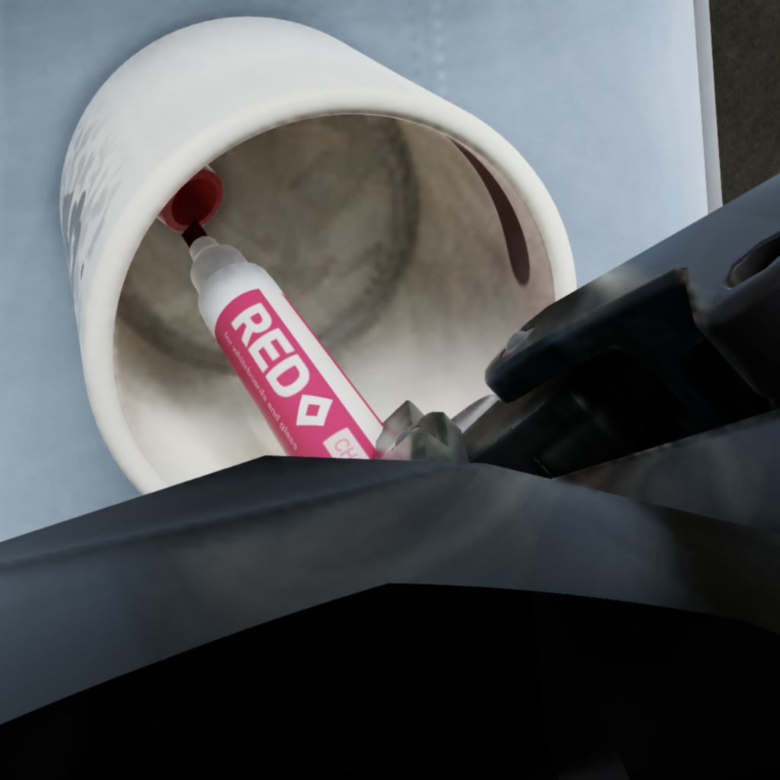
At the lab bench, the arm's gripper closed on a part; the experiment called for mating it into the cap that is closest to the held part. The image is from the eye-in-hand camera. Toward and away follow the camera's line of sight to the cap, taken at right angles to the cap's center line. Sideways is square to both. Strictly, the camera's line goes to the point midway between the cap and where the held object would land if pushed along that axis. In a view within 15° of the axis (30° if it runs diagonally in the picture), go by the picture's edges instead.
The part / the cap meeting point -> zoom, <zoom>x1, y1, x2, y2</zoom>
<zoom>40, 70, 290, 320</zoom>
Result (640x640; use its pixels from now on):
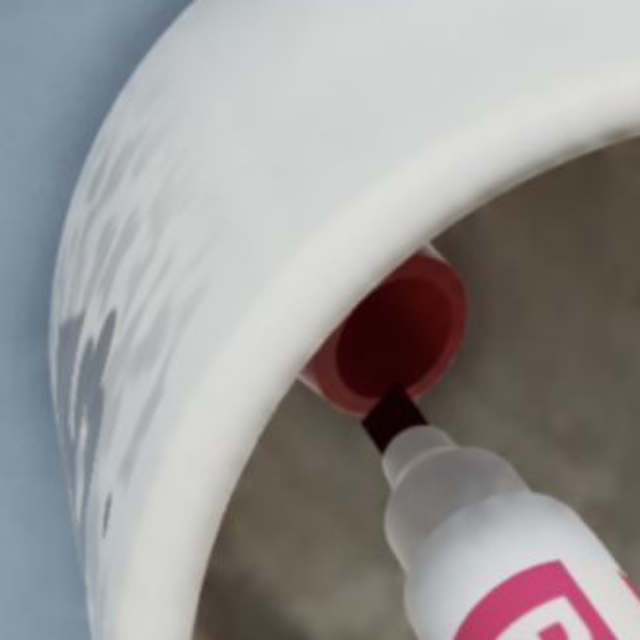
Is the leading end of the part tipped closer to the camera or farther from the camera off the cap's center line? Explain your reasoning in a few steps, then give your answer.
Leading end at (390, 405)
30 mm back along its center line: (531, 610)
If it were straight, that would be at (606, 604)
The difference has a component of 42.8 px closer to the camera
At about 7.51 px/mm, that's 42.8 / 7.51 = 5.7 mm
Its tail end leans asin(5.7 / 30) = 11° that way, so its leading end points farther from the camera
So: Farther
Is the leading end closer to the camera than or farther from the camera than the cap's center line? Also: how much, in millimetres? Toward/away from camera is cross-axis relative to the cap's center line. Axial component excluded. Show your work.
Leading end at (390, 405), cap at (394, 338)
Gap along the axis ≈ 11.1 mm
Pushed straight in, it lands at (317, 337)
Its miss has a component of 57.8 px closer to the camera
Scale that way ≈ 8.11 px/mm
Offset = 57.8 / 8.11 = 7.1 mm
So: Closer, 7.1 mm
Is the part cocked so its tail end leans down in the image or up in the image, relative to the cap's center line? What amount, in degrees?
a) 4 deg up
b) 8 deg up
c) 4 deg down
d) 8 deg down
d
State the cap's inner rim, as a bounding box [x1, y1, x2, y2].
[335, 277, 452, 398]
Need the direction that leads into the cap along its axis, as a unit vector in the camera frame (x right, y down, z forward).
[-0.66, -0.60, 0.44]
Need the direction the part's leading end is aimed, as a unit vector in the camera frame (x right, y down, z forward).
[-0.49, -0.63, 0.60]
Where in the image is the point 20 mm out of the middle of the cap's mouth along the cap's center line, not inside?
(527, 458)
